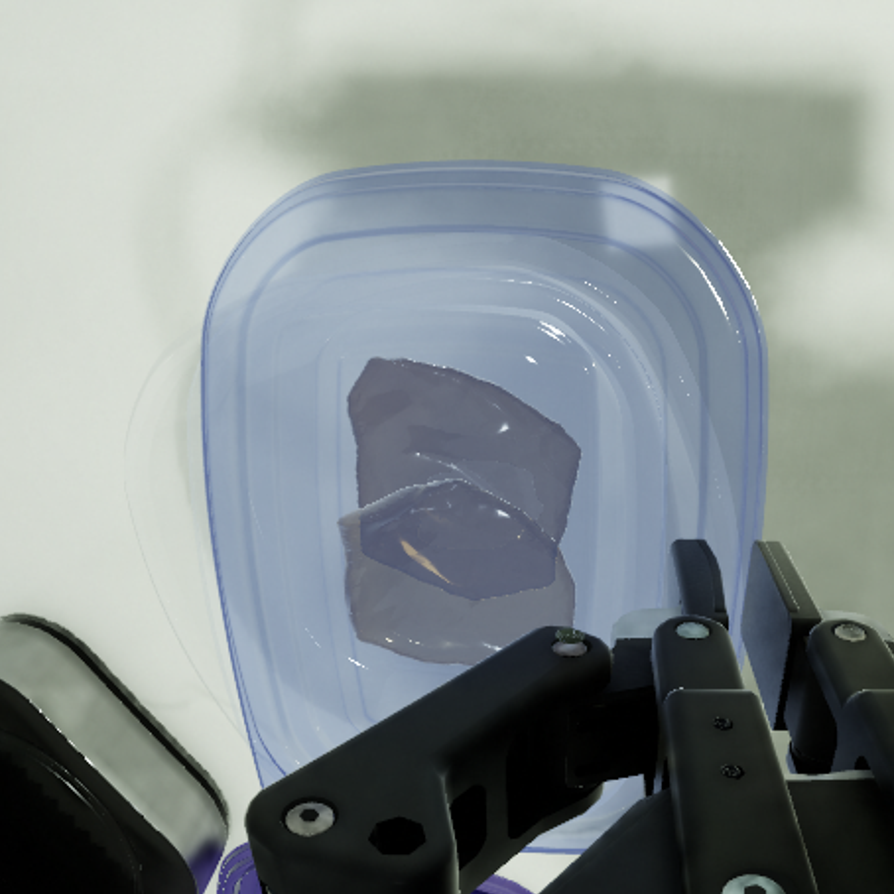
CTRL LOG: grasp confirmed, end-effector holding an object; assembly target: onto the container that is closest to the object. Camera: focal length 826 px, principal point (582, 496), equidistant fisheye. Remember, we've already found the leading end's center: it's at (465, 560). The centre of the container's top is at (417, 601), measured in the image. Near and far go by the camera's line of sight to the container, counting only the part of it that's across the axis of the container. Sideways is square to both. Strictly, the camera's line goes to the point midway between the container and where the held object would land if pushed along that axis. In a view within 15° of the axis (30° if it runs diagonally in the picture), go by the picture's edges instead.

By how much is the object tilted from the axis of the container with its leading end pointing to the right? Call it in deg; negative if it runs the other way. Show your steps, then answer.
Leading end at (465, 560)
10 mm back along its center line: (455, 580)
If it were straight, that would be at (458, 581)
The difference has a component of 3.7 px to the left
At about 4.96 px/mm, that's 3.7 / 4.96 = 0.7 mm
Its back end leans asin(0.7 / 10) = 4° that way, so its leading end points to the right
=> 4
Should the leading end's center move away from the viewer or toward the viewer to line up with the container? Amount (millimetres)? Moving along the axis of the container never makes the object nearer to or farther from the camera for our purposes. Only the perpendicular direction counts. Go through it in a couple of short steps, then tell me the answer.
Leading end at (465, 560), container at (417, 601)
Gap along the axis ≈ 15.6 mm
Pushed straight on, it lands at (475, 531)
Its miss has a component of 86.8 px toward the viewer
Scale that way ≈ 3.75 px/mm
Offset = 86.8 / 3.75 = 23.1 mm
=> away, 23.1 mm
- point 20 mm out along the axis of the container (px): (399, 644)
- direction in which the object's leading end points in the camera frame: [0.08, -0.33, 0.94]
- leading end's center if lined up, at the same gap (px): (404, 634)
